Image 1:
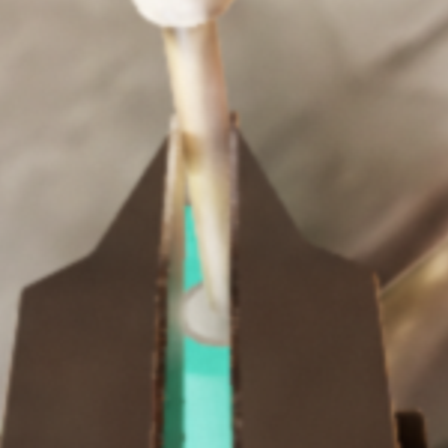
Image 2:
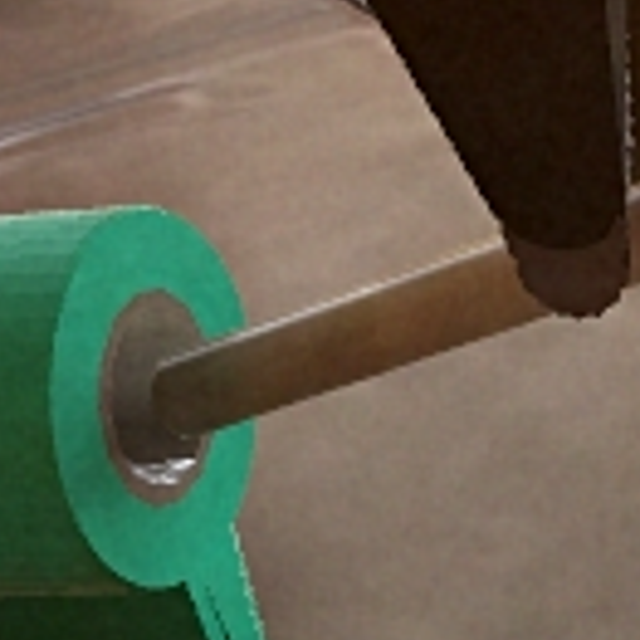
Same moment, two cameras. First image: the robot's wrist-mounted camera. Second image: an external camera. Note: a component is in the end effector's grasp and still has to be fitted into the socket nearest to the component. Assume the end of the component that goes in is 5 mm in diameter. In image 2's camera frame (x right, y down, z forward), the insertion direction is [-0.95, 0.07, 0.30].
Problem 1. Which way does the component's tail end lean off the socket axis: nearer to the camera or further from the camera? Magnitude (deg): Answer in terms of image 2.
Nearer, 7°

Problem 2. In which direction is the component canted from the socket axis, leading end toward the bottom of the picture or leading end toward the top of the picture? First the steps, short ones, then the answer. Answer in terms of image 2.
Leading end at [176, 397]
20 mm back along its center line: [469, 294]
If it were straight, that would be at [504, 380]
The difference has a component of 87.4 px toward the top of the picture
At about 18.83 px/mm, that's 87.4 / 18.83 = 4.6 mm
Its tail end leans asin(4.6 / 20) = 13° that way, so its leading end points toward the bottom of the picture
So: Down
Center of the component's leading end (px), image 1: [229, 300]
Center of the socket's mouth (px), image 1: [228, 309]
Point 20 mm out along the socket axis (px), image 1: [208, 165]
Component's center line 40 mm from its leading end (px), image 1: [194, 61]
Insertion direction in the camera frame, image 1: [0.07, 0.83, 0.55]
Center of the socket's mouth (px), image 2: [159, 397]
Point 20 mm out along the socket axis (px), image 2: [485, 380]
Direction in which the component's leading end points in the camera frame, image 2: [-0.87, 0.31, 0.38]
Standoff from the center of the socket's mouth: 1.3 mm
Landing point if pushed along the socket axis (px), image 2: [156, 398]
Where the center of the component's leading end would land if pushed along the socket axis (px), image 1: [230, 309]
